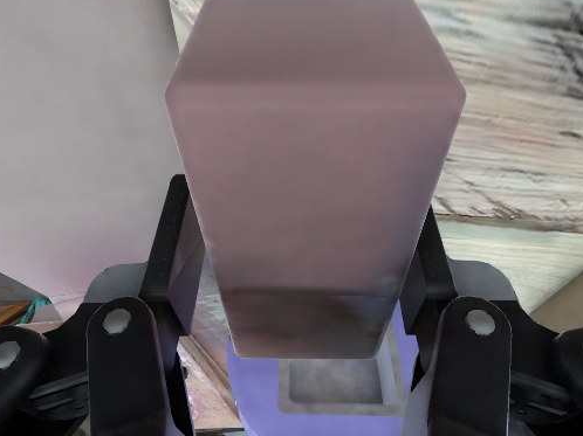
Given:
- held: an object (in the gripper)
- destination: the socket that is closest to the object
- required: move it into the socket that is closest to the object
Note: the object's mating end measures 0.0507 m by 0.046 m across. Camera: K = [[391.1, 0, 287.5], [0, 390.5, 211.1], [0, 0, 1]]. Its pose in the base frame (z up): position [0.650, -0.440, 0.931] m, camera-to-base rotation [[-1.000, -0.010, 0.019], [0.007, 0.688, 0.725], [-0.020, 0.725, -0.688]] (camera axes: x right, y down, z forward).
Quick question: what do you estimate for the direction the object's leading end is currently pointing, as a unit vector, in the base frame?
[0.00, 1.00, -0.01]

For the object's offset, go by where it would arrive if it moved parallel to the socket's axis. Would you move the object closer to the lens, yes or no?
No

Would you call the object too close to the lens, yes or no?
Yes

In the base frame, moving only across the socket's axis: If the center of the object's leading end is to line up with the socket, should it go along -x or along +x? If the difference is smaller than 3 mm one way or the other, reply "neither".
-x

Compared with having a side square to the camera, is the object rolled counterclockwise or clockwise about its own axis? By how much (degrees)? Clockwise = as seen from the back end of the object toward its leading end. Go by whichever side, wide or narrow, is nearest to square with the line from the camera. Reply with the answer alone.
counterclockwise, 3 degrees

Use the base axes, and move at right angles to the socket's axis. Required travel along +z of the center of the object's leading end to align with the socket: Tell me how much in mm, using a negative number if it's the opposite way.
-6

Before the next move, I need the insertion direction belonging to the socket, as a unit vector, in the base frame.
[0.00, 1.00, 0.00]

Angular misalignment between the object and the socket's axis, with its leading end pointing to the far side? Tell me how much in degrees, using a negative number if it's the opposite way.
1

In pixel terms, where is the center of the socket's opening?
(338, 345)

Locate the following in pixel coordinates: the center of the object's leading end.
(304, 293)

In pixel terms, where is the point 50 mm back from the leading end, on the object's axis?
(308, 195)

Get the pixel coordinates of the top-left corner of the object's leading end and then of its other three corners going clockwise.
(247, 239), (358, 239), (376, 361), (235, 361)

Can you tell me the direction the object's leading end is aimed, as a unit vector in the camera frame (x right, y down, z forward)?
[0.01, 0.68, 0.73]

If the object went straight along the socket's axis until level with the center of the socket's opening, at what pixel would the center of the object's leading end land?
(301, 357)
